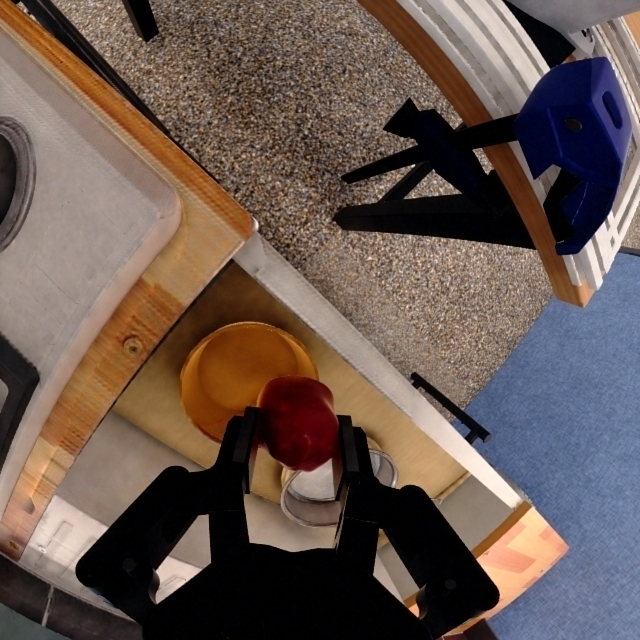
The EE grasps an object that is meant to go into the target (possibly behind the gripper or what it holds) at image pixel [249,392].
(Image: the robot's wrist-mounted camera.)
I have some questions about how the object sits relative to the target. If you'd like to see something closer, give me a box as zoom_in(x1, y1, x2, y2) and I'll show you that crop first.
zoom_in(170, 180, 540, 550)
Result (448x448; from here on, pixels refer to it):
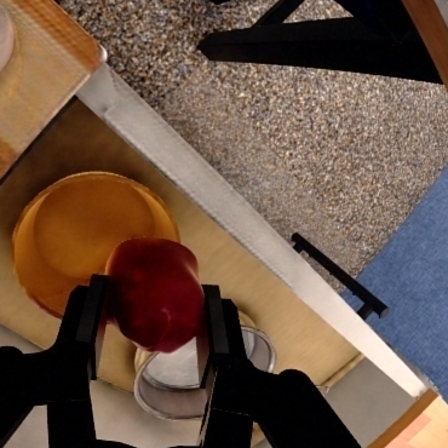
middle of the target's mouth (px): (96, 257)
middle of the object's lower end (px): (150, 274)
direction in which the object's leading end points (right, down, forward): [-0.17, -0.33, 0.93]
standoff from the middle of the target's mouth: 18.2 mm
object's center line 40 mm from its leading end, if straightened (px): (172, 330)
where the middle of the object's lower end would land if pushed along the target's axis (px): (143, 255)
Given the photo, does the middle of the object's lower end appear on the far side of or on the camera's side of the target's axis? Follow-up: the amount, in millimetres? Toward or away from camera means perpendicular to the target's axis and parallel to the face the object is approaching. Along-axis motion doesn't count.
far side, 4.9 mm
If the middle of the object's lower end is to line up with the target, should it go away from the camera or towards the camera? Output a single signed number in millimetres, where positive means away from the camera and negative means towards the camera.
-4.9
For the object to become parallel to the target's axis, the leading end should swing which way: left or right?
left
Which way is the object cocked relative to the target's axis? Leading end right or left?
right
